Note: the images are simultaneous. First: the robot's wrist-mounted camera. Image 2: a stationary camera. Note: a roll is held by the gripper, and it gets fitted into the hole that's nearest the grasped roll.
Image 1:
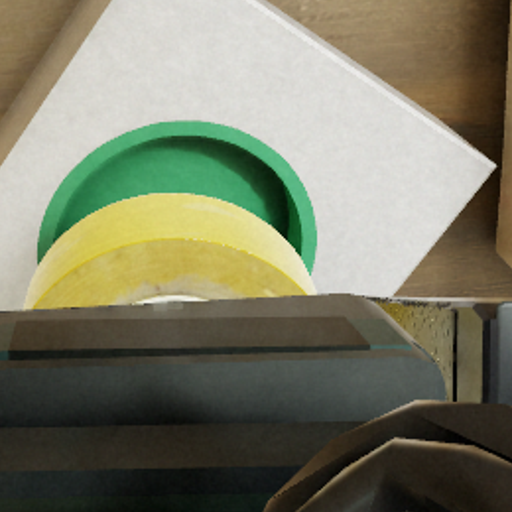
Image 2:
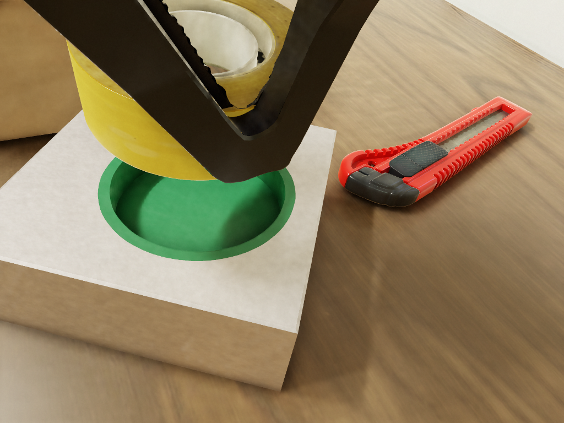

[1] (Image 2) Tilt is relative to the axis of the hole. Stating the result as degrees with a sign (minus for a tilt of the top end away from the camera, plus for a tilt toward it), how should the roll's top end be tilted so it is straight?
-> -7°

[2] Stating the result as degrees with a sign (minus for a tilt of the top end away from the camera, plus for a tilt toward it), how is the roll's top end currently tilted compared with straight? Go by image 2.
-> +7°

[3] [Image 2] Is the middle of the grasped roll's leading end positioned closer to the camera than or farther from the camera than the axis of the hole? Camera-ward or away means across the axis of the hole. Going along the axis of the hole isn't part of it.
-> Closer

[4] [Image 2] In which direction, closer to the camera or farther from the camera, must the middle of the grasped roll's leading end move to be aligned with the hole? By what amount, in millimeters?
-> Farther, 7.1 mm

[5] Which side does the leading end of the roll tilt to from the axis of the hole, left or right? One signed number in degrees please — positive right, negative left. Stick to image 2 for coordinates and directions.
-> -1
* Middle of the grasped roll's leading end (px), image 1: (171, 327)
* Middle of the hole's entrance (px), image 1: (179, 252)
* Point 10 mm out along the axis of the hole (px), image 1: (186, 273)
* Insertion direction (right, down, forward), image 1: [-0.13, -0.32, 0.94]
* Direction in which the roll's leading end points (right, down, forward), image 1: [-0.01, -0.31, 0.95]
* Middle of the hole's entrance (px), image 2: (200, 184)
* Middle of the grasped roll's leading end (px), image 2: (197, 102)
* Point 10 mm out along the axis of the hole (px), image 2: (200, 160)
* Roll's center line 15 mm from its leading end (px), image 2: (198, 49)
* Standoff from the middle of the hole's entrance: 34.5 mm
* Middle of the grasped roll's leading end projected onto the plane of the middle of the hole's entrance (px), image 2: (198, 200)
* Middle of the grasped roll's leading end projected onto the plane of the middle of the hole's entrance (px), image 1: (149, 244)
